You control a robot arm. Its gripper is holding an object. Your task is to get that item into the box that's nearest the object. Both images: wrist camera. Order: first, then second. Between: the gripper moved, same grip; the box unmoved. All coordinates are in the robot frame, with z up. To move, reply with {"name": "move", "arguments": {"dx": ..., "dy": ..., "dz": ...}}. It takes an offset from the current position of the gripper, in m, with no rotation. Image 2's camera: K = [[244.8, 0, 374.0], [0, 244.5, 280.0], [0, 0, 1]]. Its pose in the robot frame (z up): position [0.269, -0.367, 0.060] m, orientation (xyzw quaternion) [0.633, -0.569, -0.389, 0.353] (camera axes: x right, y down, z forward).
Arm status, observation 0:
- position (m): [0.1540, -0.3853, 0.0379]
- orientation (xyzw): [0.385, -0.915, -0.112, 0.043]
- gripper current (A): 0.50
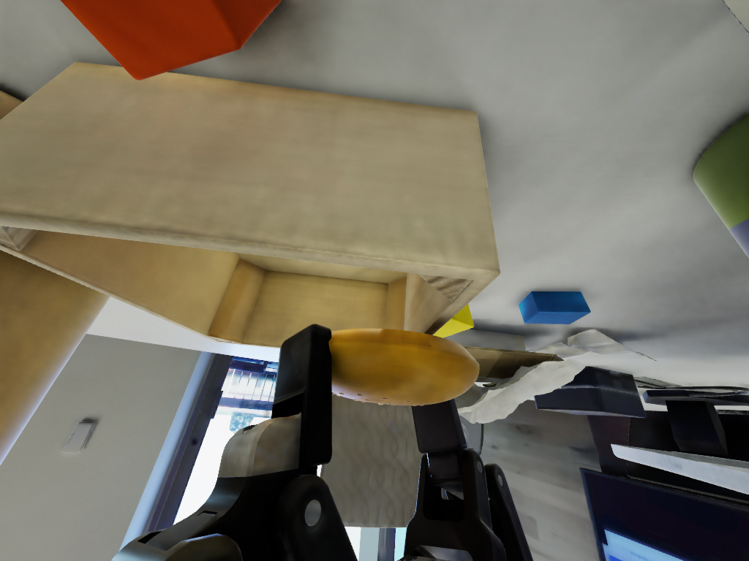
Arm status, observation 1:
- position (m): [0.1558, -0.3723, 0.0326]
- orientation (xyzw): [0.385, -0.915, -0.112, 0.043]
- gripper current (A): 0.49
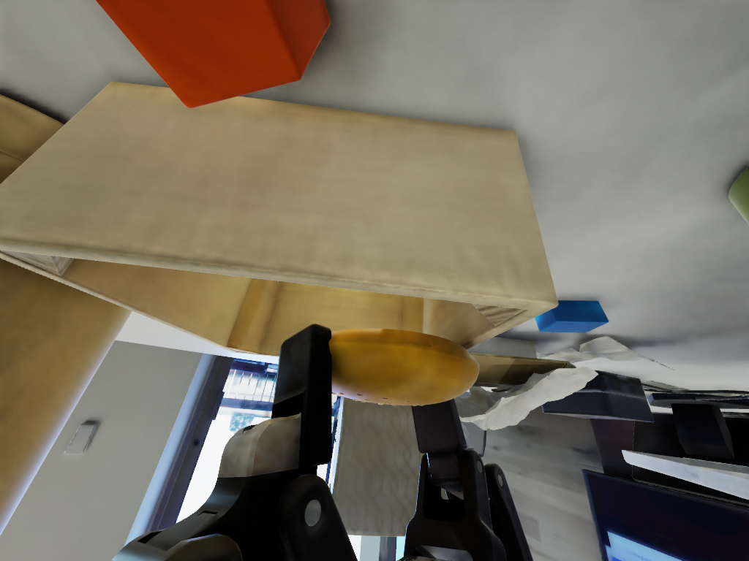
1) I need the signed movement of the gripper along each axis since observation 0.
[0.0018, 0.0130, -0.0053]
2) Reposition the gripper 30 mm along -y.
{"name": "move", "arguments": {"dx": 0.0000, "dy": -0.0300, "dz": 0.0000}}
